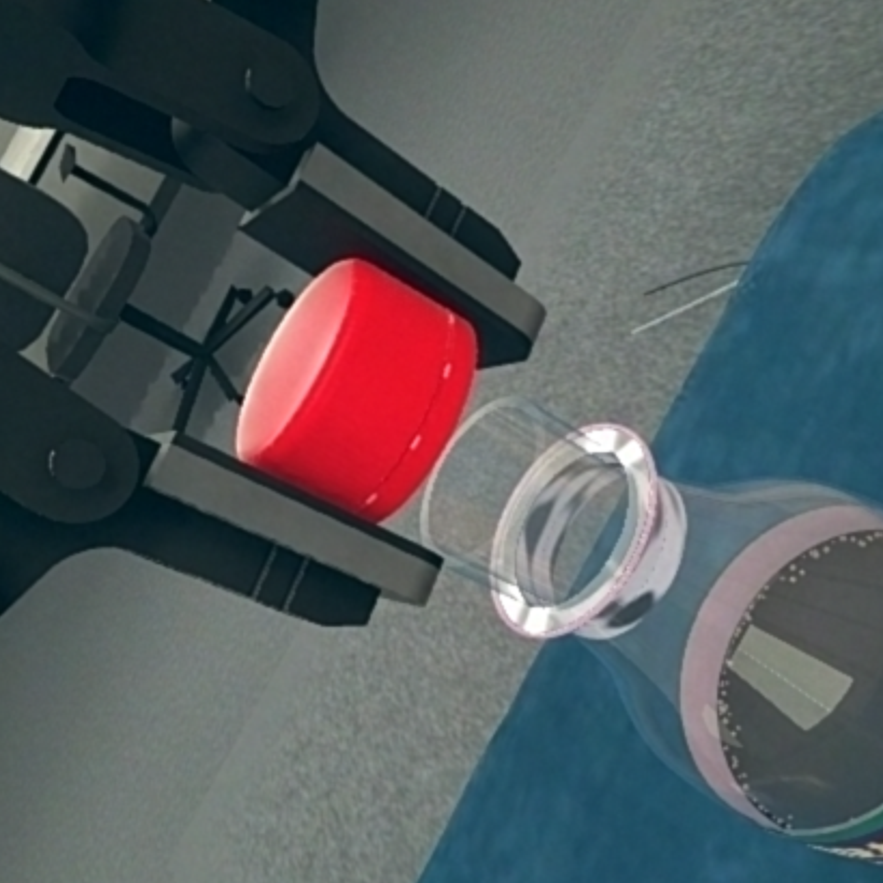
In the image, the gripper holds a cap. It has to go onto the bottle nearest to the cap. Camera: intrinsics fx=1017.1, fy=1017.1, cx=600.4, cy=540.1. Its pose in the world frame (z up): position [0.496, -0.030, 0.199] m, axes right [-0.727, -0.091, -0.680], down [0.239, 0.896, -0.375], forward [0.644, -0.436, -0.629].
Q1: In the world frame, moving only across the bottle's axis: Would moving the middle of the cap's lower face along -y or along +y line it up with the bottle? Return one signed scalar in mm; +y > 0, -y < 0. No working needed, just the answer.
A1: 6
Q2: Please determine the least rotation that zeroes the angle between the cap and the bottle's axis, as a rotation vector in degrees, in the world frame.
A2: [-3, -5, 0]
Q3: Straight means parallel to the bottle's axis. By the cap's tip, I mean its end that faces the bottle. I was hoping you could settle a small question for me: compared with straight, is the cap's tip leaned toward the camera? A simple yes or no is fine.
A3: Yes
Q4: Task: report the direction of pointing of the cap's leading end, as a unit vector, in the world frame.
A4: [-0.09, 0.04, -1.00]
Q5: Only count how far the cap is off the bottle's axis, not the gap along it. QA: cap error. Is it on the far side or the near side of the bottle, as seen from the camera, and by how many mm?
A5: Far side, 7 mm
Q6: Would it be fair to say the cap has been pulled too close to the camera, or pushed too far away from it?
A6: pushed
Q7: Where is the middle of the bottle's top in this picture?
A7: (479, 479)
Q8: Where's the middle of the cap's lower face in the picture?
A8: (407, 421)
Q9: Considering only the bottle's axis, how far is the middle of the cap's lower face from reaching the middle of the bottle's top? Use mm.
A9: 10 mm
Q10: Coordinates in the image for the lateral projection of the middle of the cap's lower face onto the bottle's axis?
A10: (420, 447)
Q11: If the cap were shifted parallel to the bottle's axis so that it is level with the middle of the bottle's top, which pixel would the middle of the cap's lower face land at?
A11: (464, 453)
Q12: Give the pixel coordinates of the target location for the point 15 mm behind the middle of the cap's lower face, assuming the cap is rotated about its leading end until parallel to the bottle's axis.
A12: (309, 366)
